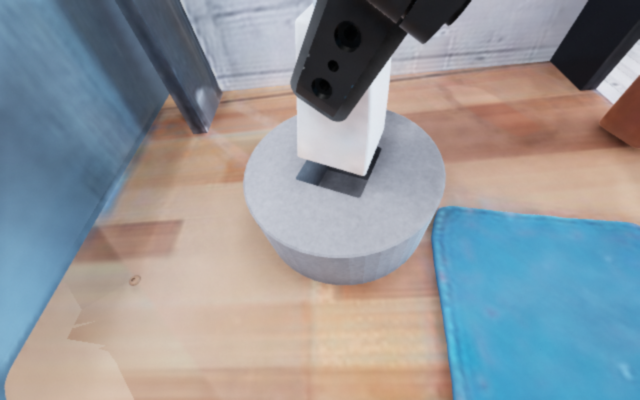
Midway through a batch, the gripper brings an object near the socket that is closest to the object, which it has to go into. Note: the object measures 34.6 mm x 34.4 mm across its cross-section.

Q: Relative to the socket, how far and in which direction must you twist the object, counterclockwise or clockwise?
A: Twist it 2° clockwise.
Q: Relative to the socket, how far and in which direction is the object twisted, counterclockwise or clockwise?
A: It's twisted 2° counterclockwise.
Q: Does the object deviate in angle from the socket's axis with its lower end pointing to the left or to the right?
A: Left
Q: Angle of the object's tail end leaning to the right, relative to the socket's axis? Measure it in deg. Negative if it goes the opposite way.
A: +5
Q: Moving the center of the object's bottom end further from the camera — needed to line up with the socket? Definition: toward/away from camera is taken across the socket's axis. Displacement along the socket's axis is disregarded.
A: No
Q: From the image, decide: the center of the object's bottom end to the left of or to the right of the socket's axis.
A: Right
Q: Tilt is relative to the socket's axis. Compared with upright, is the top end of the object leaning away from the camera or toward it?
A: toward
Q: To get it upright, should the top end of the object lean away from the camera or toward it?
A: away
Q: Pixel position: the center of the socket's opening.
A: [339, 163]
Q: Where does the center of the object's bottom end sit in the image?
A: [342, 142]
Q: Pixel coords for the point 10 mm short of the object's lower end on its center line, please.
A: [342, 127]
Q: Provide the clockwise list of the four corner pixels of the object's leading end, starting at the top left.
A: [323, 113], [384, 128], [365, 177], [296, 157]
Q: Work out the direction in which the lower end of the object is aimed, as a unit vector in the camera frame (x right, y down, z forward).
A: [0.03, 0.53, 0.85]
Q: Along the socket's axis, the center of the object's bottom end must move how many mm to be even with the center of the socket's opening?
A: 9.6 mm
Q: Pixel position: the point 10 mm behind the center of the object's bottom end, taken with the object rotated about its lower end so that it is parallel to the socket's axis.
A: [341, 126]
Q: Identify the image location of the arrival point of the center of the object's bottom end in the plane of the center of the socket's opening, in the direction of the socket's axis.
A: [342, 156]
